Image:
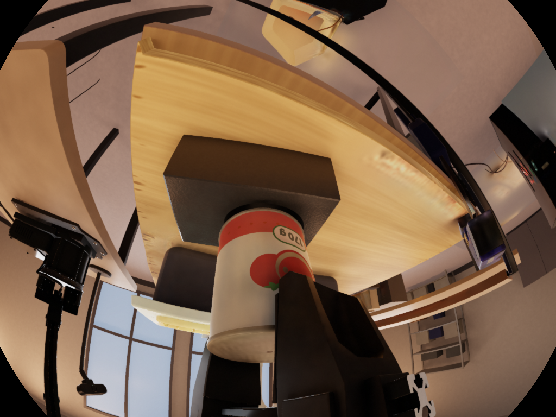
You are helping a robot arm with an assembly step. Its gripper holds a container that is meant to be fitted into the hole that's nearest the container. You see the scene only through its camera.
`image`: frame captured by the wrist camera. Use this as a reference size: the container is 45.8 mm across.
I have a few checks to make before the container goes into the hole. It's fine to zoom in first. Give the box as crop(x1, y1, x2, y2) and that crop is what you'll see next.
crop(130, 120, 380, 370)
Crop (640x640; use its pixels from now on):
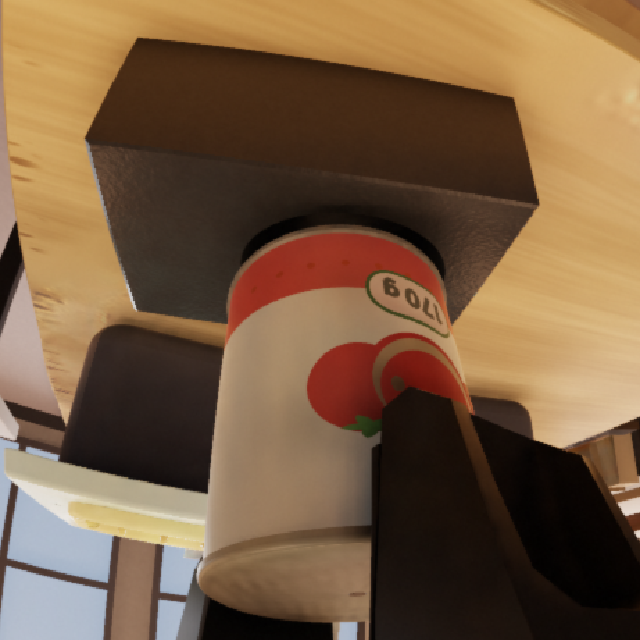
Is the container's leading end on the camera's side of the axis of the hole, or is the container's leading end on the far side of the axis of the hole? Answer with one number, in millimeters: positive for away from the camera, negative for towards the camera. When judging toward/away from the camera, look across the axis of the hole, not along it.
-7.2
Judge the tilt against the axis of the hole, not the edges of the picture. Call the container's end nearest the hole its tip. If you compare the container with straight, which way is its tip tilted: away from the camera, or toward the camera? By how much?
Away from the camera, 17 degrees
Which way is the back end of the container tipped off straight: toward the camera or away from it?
The back end is tipped toward the camera.
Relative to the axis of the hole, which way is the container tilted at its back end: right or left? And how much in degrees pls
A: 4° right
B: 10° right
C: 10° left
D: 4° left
A
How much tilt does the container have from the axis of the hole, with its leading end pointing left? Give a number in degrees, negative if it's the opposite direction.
4
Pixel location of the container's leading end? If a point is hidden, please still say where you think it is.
(337, 311)
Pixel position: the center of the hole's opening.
(342, 276)
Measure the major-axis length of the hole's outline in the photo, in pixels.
205 px
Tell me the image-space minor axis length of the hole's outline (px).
109 px
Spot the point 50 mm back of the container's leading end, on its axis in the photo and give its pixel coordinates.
(352, 541)
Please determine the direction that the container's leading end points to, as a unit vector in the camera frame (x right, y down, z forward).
[-0.09, -0.60, 0.80]
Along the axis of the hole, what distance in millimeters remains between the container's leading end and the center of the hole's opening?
13.0 mm
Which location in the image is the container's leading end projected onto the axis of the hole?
(340, 326)
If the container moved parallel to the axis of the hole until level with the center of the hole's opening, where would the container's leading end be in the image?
(339, 259)
